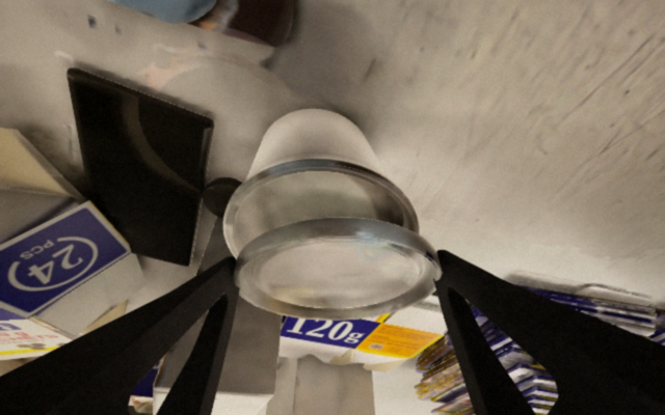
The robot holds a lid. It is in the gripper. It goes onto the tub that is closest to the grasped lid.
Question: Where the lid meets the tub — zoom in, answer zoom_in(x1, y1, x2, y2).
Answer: zoom_in(210, 0, 600, 390)
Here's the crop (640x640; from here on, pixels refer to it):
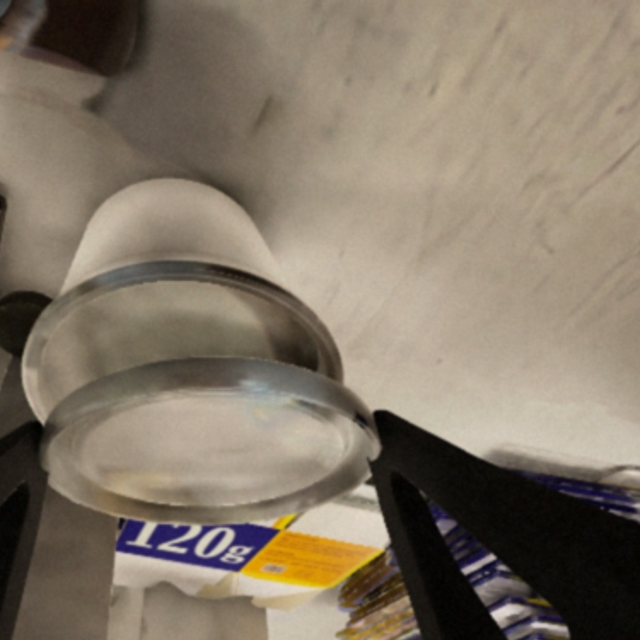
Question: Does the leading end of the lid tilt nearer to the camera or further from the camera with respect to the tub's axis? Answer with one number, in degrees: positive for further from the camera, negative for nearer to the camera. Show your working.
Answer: If it were straight, the lid would be seen about 55° from end-on
It's seen about 65° from end-on
Its back end leans 65 - 55 = 10° further from the camera, so its leading end points nearer to the camera
Answer: -10
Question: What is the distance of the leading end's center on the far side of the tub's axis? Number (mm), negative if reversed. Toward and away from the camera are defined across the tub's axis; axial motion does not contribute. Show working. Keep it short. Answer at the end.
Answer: Leading end at (208,447), tub at (183,400)
Gap along the axis ≈ 15.6 mm
Pushed straight on, it lands at (208,403)
Its miss has a component of 1.7 px further from the camera
Scale that way ≈ 2.25 px/mm
Offset = 1.7 / 2.25 = 0.8 mm
Answer: 0.8
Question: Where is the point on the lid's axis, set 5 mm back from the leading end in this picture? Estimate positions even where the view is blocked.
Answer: (209,465)
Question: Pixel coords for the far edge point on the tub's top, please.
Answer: (183,486)
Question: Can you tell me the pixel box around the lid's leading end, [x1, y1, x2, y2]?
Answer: [44, 354, 373, 502]
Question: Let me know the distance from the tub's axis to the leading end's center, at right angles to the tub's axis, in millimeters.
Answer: 7.5
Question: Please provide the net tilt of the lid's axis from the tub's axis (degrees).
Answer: 10
